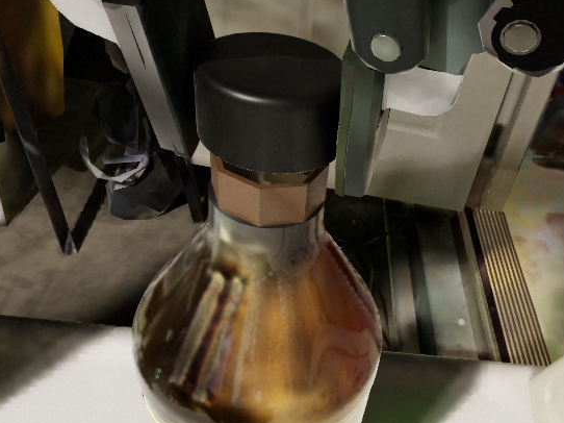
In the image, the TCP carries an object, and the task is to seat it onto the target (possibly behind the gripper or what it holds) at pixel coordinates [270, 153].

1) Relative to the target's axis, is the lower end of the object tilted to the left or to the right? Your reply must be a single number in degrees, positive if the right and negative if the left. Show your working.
Lower end at (273, 132)
10 mm back along its center line: (274, 88)
If it were straight, that would be at (275, 89)
The difference has a component of 0.7 px to the left
At about 5.1 px/mm, that's 0.7 / 5.1 = 0.1 mm
Its back end leans asin(0.1 / 10) = 1° that way, so its lower end points to the right
=> 1
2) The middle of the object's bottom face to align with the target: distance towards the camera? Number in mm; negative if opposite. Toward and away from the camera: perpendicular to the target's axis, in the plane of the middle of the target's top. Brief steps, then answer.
Lower end at (273, 132), target at (270, 153)
Gap along the axis ≈ 3.7 mm
Pushed straight on, it lands at (272, 147)
Its miss has a component of 6.6 px further from the camera
Scale that way ≈ 2.61 px/mm
Offset = 6.6 / 2.61 = 2.5 mm
=> 2.5
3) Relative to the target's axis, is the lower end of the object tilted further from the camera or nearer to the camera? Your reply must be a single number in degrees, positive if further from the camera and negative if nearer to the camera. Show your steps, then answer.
If it were straight, the object would be seen about 58° from end-on
It's seen about 59° from end-on
Its back end leans 59 - 58 = 1° further from the camera, so its lower end points nearer to the camera
=> -1
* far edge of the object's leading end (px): (274, 97)
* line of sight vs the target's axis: 56°
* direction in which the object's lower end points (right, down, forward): [-0.18, 0.69, 0.70]
